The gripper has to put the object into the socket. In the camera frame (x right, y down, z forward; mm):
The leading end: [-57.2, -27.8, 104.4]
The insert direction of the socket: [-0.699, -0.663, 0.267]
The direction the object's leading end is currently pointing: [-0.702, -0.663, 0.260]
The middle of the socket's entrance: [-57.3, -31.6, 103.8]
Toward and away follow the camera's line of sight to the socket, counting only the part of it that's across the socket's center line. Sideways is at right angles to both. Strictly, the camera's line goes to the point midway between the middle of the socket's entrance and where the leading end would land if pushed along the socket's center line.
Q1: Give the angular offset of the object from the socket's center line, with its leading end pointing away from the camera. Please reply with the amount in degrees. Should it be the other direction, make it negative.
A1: 0
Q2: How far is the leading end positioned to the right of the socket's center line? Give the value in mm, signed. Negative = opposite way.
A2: -2.4
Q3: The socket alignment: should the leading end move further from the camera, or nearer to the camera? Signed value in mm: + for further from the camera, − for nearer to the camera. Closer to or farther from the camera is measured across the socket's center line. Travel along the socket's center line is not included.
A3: -1.8
